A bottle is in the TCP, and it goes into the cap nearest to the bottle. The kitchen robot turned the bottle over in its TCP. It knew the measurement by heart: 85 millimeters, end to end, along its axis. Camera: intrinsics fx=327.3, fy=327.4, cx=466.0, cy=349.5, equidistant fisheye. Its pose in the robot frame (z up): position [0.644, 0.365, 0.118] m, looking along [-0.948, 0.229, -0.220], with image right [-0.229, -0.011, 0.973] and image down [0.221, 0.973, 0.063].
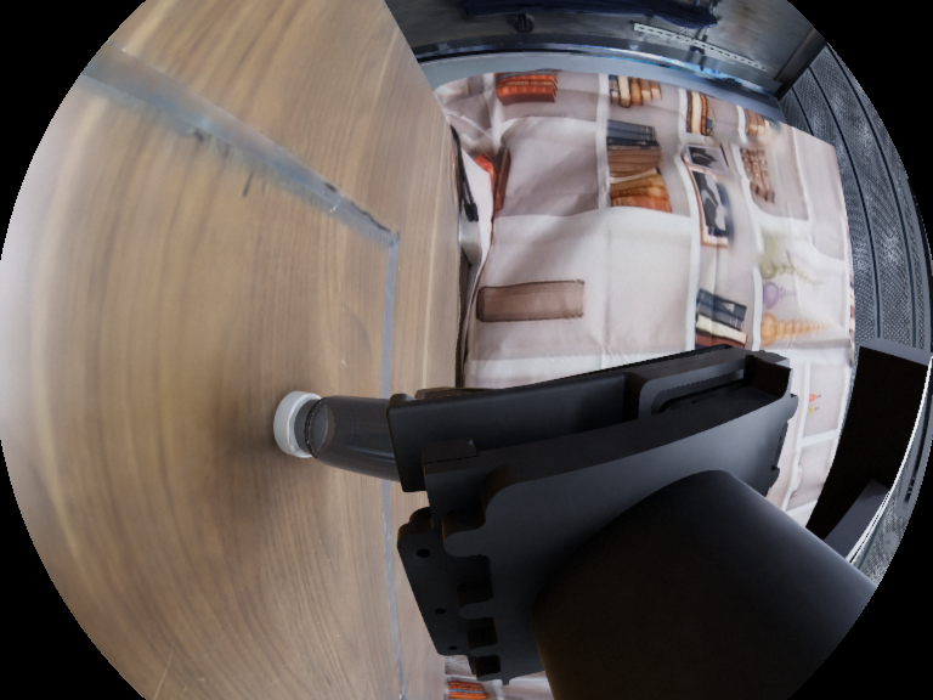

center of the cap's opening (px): (309, 426)
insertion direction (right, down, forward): [-0.97, -0.06, 0.22]
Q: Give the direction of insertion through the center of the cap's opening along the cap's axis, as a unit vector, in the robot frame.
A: [0.00, 0.00, -1.00]
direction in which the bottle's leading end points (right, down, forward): [-0.93, 0.02, 0.36]
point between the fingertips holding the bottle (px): (436, 426)
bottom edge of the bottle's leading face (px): (311, 455)
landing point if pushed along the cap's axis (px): (309, 425)
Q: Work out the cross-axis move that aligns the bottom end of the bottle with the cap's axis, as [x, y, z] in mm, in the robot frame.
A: [0.2, 0.2, 0.0]
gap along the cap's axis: 4 mm
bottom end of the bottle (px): (315, 427)
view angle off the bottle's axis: 43°
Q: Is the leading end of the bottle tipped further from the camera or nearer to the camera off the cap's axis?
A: further
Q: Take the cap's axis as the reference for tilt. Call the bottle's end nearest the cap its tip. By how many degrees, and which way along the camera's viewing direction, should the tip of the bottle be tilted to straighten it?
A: 9° toward the camera
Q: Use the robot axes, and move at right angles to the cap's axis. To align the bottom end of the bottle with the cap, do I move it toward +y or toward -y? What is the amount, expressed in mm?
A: 0 mm
